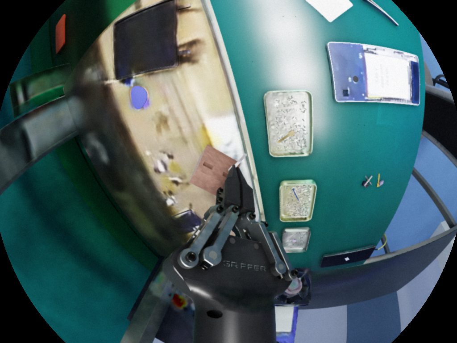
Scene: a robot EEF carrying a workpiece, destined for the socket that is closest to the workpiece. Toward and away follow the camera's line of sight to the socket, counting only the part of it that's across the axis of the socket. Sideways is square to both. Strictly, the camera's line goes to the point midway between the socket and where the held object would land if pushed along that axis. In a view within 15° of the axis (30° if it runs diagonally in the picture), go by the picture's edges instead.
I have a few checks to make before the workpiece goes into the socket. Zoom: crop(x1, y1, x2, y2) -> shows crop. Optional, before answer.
crop(190, 140, 290, 240)
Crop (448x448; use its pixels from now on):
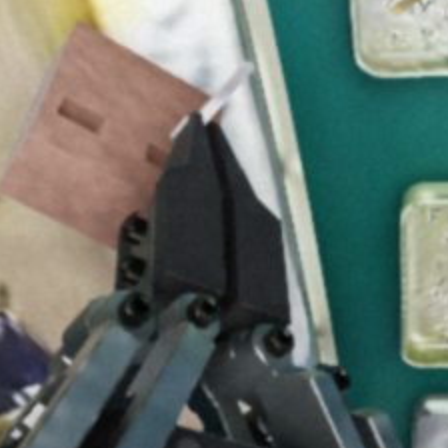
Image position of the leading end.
[182, 142]
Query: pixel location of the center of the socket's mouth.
[166, 161]
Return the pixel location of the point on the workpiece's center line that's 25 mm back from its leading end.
[241, 74]
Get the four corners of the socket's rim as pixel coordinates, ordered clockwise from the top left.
[148, 142], [187, 163], [184, 181], [144, 160]
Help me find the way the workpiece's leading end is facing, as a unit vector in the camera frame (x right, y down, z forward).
[-0.54, 0.63, 0.56]
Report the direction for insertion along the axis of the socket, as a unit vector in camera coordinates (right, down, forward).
[-0.52, 0.62, 0.58]
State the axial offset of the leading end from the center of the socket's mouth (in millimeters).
3.8 mm
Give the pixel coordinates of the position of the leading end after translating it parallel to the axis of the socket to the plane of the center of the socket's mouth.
[174, 152]
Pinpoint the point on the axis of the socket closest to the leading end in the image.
[174, 152]
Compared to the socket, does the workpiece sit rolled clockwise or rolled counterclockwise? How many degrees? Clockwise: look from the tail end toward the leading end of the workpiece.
Unclear from this view: somewhere between 3.0° clockwise and 25.0° counterclockwise. A closer look or another angle would help.
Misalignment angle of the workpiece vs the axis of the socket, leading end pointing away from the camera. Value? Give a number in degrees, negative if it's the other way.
-1.6
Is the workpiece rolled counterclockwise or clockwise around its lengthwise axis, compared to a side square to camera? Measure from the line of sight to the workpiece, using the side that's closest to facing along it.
counterclockwise
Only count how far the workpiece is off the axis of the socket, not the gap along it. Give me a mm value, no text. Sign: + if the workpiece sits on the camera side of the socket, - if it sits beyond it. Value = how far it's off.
-5.4
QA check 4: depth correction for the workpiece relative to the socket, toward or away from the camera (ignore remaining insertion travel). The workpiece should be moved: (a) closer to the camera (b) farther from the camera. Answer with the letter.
a
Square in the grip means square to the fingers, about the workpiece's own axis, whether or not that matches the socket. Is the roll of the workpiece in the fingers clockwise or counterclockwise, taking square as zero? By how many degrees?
Can't tell exactly from this view: probably between 10.0° clockwise and 18.0° counterclockwise. A closer look or another angle would help.
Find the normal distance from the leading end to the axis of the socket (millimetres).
5.4 mm
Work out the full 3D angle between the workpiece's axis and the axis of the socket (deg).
1.7°
